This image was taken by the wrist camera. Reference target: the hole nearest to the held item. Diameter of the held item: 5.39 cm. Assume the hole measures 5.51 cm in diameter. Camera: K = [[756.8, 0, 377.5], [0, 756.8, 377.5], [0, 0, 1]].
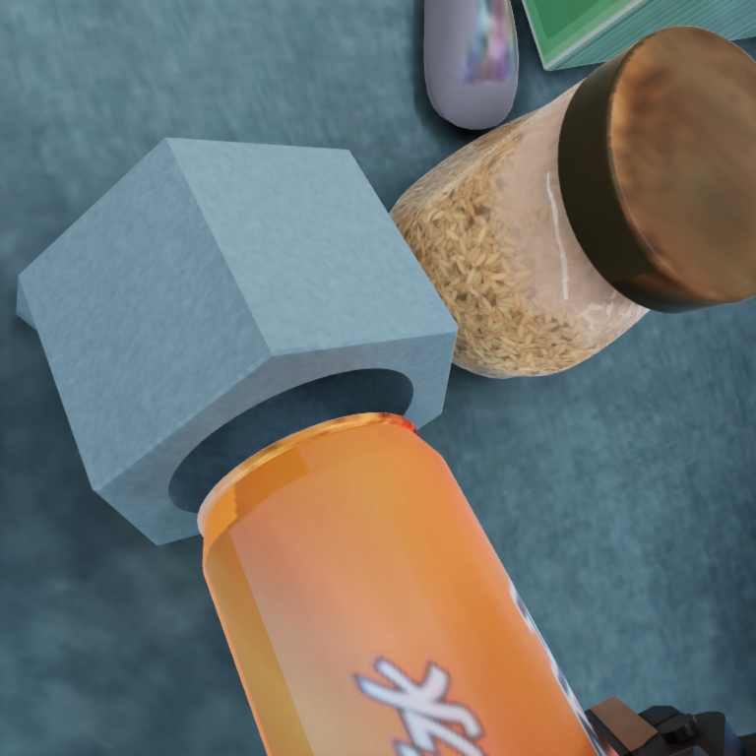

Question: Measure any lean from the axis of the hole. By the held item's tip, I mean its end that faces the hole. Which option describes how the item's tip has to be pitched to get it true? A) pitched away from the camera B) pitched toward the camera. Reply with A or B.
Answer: B

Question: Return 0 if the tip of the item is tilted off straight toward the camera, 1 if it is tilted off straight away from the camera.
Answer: 1

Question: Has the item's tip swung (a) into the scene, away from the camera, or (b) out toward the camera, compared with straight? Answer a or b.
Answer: a

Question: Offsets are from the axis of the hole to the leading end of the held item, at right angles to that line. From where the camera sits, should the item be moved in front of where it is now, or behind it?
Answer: in front
